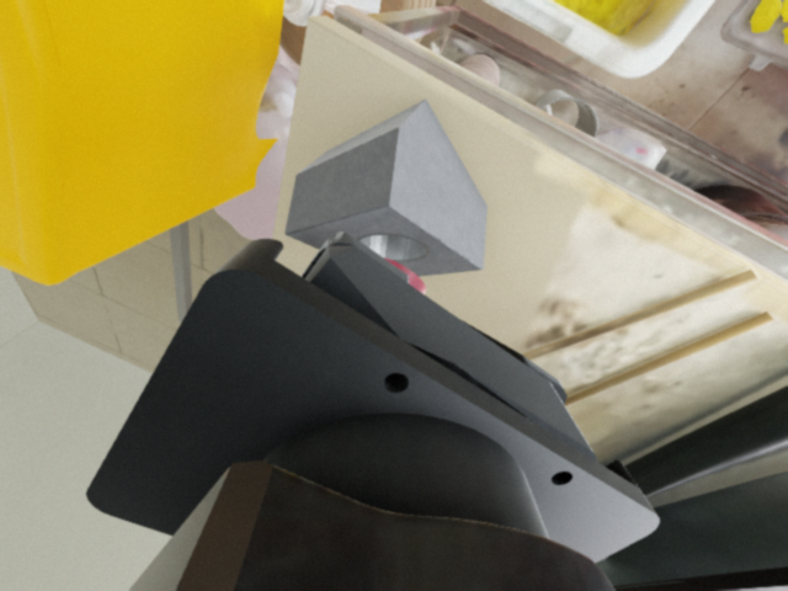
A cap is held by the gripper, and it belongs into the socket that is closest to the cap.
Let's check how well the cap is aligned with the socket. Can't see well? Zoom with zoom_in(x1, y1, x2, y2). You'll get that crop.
zoom_in(340, 180, 480, 320)
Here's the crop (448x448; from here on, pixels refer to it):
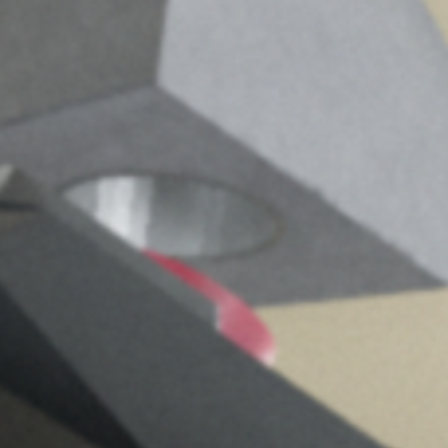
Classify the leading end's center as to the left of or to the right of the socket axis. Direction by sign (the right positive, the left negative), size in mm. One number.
3
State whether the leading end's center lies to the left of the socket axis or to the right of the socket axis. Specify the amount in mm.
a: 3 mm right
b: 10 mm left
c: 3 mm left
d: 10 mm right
a
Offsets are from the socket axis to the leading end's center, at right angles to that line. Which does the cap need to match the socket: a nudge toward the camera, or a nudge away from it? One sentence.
It needs a nudge away from the camera.
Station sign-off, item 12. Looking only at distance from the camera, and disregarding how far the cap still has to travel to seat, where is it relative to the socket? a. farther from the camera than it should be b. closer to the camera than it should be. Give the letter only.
b
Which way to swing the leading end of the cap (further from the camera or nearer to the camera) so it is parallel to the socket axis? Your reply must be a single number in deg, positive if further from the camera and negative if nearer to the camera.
-4.0
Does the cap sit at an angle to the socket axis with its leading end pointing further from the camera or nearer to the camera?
further
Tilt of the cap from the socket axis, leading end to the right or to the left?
right
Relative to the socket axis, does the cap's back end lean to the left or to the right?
left
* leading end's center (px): (173, 305)
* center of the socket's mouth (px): (165, 220)
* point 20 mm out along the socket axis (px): (150, 336)
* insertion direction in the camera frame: [0.12, -0.97, 0.22]
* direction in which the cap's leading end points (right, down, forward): [0.46, -0.84, 0.28]
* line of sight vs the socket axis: 69.6°
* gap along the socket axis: 18 mm
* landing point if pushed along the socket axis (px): (186, 196)
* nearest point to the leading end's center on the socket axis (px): (152, 322)
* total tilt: 21.5°
